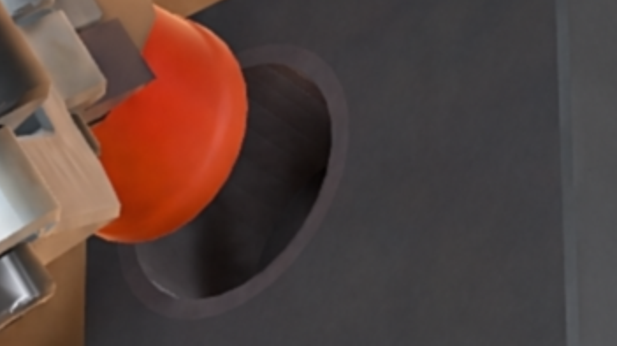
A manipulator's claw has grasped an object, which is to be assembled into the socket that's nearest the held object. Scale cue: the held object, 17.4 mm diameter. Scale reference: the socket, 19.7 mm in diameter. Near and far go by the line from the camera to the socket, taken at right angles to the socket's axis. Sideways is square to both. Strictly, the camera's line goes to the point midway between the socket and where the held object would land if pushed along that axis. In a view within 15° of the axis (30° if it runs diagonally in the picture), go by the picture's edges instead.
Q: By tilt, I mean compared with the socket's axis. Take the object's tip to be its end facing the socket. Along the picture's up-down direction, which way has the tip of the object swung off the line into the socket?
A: Upward

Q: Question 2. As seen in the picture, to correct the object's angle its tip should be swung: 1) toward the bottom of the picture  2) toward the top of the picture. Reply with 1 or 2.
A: 1

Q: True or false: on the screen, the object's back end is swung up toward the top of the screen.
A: False

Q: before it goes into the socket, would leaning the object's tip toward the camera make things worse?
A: no
